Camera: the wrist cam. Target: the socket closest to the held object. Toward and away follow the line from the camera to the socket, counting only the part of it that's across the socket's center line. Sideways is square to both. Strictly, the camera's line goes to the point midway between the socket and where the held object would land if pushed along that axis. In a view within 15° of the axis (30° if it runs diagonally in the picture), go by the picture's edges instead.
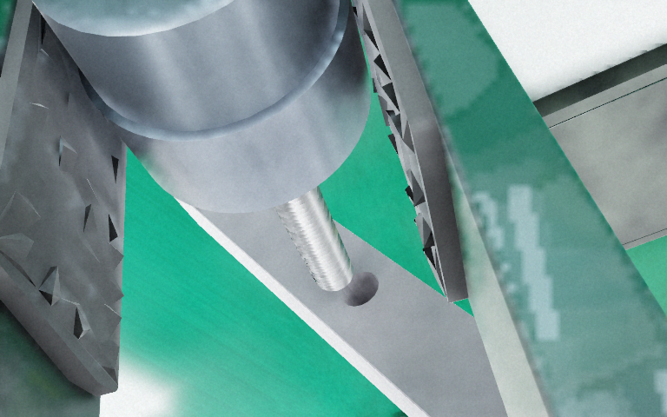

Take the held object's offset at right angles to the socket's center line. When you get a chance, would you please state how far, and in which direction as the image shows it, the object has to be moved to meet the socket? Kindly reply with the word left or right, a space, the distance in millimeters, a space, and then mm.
right 2.2 mm
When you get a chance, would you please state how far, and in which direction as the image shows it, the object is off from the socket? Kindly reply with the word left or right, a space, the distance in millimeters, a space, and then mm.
left 2.2 mm
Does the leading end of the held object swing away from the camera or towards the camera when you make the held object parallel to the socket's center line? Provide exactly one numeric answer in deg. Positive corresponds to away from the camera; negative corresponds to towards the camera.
-22.3
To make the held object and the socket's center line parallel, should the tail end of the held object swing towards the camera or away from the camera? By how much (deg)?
Away, 22.3°
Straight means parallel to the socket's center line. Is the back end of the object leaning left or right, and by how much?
Right, 5.1°
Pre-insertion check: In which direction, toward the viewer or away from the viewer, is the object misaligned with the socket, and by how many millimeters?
Toward the viewer, 3.2 mm
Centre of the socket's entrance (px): (359, 288)
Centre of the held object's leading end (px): (333, 272)
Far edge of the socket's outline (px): (350, 277)
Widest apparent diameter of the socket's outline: 41 px
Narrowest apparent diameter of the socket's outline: 29 px
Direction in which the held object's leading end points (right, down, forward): [0.18, 0.44, 0.88]
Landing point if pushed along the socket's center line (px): (358, 304)
